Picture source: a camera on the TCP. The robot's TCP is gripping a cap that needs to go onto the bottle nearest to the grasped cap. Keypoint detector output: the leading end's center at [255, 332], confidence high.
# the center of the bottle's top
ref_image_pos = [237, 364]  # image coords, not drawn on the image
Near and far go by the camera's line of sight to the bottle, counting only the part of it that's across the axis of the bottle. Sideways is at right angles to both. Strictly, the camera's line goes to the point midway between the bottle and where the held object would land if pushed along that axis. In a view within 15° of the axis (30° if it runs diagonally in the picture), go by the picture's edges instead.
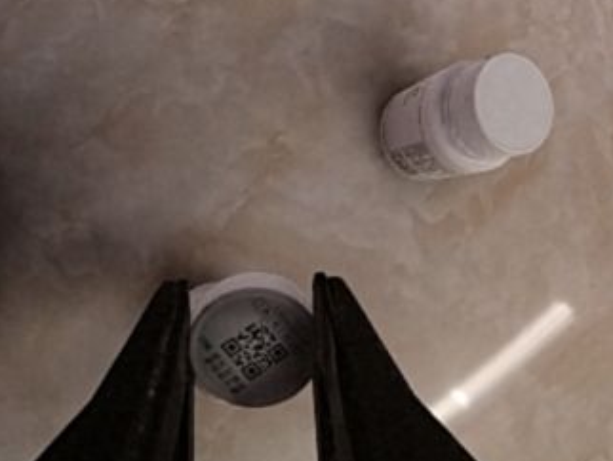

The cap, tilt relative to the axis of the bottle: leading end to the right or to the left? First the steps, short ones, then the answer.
Leading end at [255, 332]
10 mm back along its center line: [254, 347]
If it were straight, that would be at [264, 343]
The difference has a component of 10.6 px to the left
At about 5.27 px/mm, that's 10.6 / 5.27 = 2.0 mm
Its back end leans asin(2.0 / 10) = 12° that way, so its leading end points to the right
Answer: Right

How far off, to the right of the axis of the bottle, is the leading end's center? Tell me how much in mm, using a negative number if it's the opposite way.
7.4

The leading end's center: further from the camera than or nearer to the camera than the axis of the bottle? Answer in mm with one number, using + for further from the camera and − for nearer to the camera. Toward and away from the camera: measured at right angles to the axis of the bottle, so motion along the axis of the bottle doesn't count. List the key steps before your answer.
Leading end at [255, 332], bottle at [237, 364]
Gap along the axis ≈ 19.5 mm
Pushed straight on, it lands at [241, 314]
Its miss has a component of 40.5 px nearer to the camera
Scale that way ≈ 3.88 px/mm
Offset = 40.5 / 3.88 = 10.4 mm
Answer: -10.4

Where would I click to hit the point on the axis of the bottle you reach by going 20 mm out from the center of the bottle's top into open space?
[250, 389]

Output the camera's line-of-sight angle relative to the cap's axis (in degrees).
18

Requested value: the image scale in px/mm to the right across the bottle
4.1
